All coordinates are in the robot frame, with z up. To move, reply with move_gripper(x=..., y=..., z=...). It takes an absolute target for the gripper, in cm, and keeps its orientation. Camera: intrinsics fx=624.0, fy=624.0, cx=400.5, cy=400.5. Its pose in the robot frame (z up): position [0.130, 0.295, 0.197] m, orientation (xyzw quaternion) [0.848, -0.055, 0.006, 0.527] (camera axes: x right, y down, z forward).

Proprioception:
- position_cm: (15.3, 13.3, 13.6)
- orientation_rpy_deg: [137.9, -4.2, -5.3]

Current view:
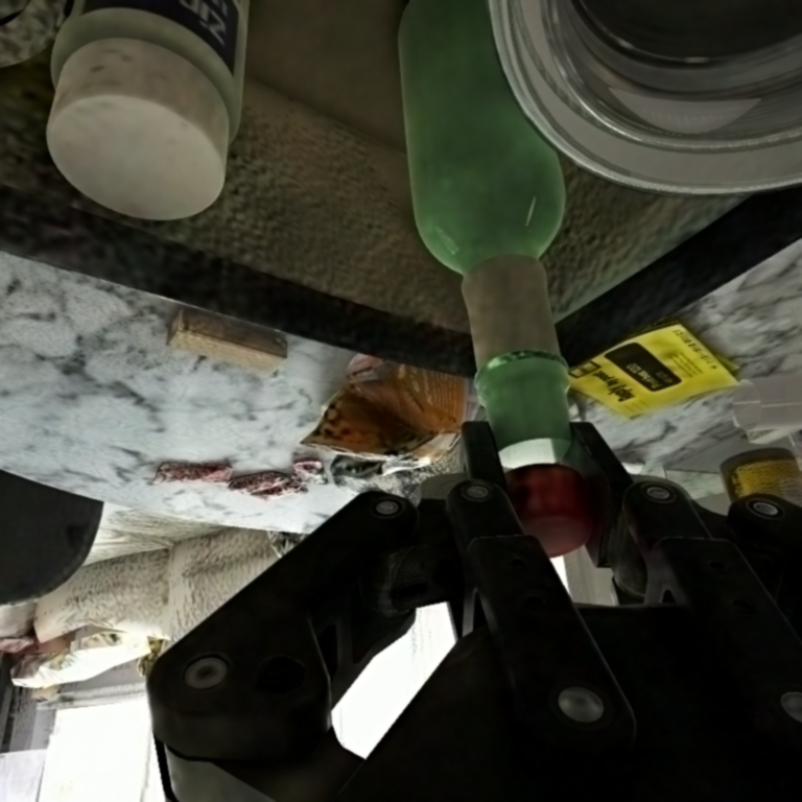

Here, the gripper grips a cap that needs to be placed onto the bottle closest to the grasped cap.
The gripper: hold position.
move_gripper(x=15.3, y=13.3, z=13.6)

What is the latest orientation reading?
[137.9, -4.2, -5.3]

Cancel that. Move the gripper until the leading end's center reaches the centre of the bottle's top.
move_gripper(x=15.6, y=12.5, z=12.4)
